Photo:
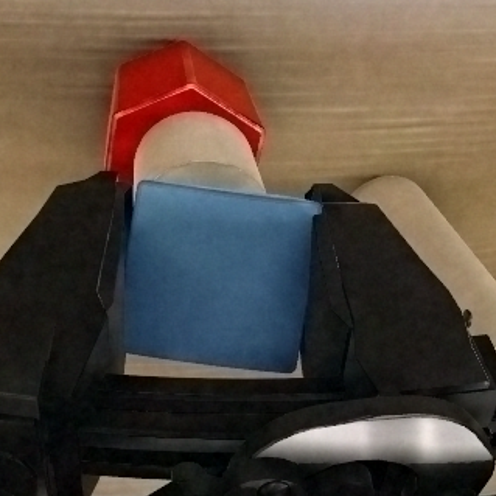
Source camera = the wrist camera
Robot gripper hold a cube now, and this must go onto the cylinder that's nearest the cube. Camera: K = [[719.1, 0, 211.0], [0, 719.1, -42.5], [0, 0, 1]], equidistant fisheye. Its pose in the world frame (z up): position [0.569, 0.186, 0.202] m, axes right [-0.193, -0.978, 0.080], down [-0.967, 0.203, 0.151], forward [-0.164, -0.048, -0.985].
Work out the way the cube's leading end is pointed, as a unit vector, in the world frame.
[-0.43, 0.04, -0.90]
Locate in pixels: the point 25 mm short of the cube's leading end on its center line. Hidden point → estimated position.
(215, 277)
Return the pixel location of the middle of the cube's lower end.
(210, 257)
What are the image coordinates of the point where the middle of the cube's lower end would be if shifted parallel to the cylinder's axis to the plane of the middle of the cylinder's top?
(205, 221)
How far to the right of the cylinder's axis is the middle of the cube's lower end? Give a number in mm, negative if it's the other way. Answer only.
1
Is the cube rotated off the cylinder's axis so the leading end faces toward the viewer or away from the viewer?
Away
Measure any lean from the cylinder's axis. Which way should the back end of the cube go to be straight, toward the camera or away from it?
Away from the camera, by 25.6°.
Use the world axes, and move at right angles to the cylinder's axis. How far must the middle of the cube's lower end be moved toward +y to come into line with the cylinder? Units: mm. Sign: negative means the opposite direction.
1
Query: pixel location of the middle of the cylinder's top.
(202, 223)
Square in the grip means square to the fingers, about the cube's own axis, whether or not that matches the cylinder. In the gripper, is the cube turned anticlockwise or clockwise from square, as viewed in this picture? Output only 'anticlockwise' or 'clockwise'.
clockwise
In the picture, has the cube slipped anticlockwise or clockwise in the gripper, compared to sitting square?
clockwise
